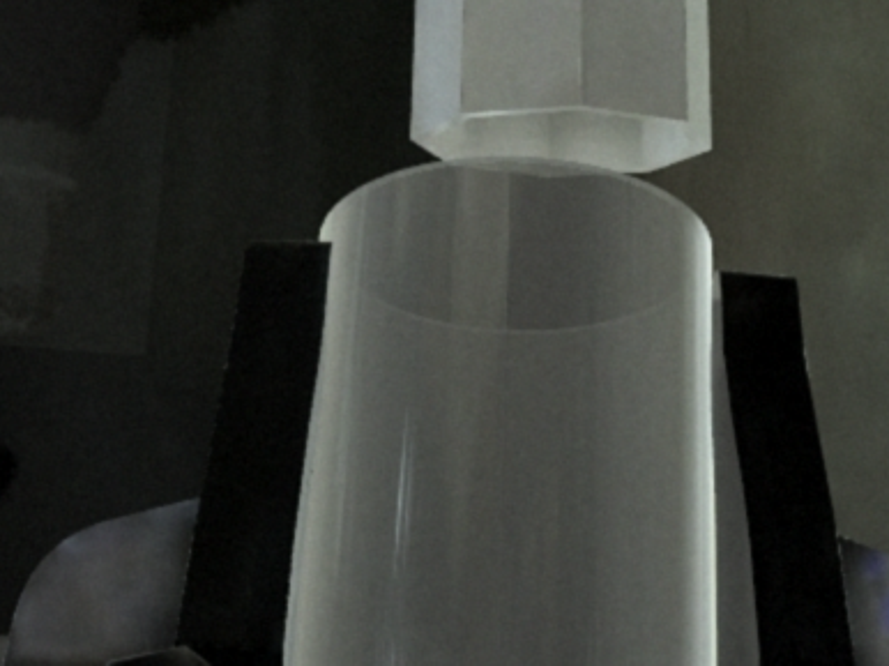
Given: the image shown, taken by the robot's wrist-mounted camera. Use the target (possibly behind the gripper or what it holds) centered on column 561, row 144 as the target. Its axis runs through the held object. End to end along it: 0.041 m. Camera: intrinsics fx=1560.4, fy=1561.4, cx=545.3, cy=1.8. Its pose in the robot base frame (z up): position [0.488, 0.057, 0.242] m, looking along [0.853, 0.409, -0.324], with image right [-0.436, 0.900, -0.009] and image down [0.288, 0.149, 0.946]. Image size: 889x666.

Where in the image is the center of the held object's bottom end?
x=515, y=254
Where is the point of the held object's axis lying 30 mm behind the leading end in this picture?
x=504, y=592
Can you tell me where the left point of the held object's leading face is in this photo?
x=320, y=250
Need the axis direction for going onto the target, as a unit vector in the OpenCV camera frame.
[0.01, -0.95, 0.32]
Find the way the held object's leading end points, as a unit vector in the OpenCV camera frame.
[0.02, -0.81, 0.58]
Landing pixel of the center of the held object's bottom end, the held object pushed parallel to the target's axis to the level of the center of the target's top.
x=517, y=120
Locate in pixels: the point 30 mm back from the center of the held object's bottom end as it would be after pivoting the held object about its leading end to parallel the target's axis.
x=510, y=605
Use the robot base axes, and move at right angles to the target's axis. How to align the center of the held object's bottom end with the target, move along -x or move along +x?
+x
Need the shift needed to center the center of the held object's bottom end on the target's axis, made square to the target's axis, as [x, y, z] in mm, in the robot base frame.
[6.7, 7.9, 0.0]
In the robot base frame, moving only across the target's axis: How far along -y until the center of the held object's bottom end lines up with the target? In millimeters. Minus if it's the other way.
-7.9
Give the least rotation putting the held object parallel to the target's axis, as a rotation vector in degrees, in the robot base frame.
[-8, 15, 0]
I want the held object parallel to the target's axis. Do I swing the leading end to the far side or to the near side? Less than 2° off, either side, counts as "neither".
near side
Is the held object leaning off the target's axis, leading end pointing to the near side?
no
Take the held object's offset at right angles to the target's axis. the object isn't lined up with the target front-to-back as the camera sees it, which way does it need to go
back, away from the camera
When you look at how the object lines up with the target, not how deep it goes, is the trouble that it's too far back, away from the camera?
No
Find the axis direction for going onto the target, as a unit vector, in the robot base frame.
[0.00, 0.00, -1.00]
